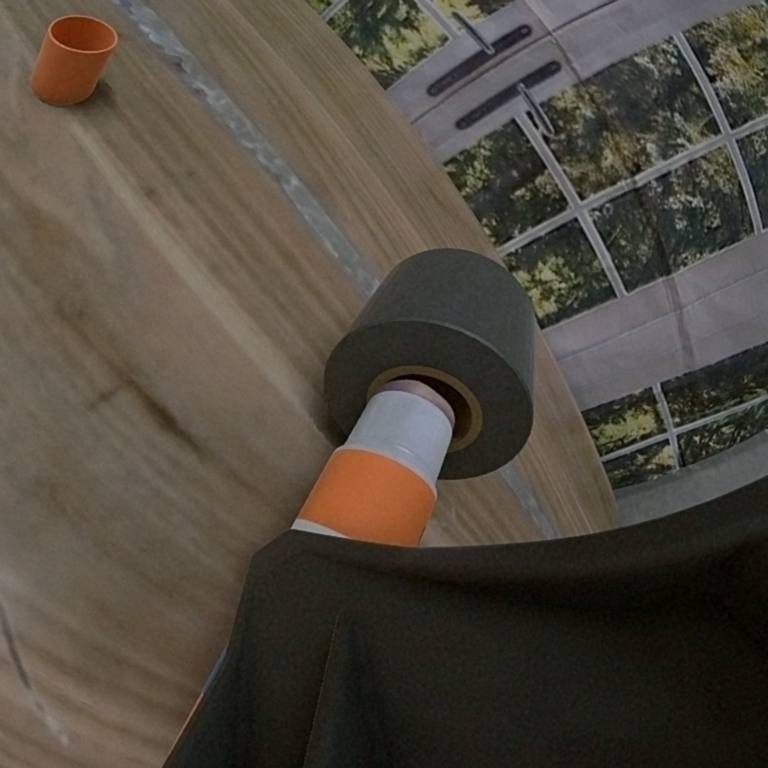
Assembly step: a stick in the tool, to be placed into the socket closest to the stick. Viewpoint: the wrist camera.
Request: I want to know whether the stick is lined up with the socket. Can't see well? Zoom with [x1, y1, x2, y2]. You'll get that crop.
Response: [310, 310, 620, 620]
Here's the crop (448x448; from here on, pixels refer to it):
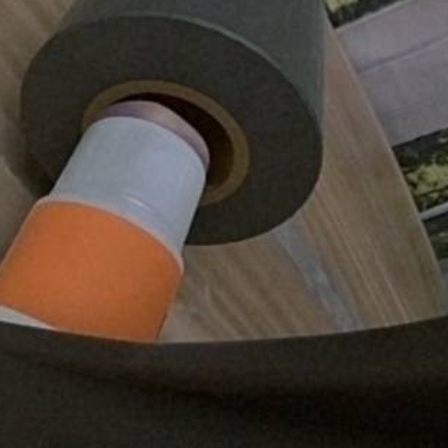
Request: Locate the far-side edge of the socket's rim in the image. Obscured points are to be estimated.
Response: (147, 192)
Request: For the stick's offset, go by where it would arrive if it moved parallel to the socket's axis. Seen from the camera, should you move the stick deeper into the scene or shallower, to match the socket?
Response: Deeper
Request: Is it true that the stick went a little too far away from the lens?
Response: No
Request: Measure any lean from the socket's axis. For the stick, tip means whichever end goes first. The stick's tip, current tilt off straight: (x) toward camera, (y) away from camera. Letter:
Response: x
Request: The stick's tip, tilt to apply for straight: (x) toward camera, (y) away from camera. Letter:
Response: y
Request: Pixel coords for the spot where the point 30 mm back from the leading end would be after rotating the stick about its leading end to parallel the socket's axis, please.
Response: (104, 266)
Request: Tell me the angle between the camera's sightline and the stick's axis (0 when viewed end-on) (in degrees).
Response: 53 deg
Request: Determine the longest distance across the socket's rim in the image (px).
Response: 144 px
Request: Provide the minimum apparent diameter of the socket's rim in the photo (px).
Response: 100 px
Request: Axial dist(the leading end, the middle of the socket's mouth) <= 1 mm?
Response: Yes
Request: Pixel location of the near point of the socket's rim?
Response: (182, 98)
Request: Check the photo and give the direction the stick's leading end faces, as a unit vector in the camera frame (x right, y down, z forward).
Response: [0.37, -0.70, 0.61]
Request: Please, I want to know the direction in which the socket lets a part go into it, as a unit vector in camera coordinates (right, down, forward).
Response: [0.31, -0.63, 0.71]
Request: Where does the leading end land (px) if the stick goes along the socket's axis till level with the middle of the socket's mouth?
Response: (154, 136)
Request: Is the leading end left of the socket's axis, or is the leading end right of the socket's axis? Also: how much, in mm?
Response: Left, 2.6 mm
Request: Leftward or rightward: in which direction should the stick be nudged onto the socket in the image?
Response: Rightward
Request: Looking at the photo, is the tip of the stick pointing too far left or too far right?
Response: It's pointing too far right.
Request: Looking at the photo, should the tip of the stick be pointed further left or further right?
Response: It should be pointed further left.
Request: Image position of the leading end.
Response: (153, 139)
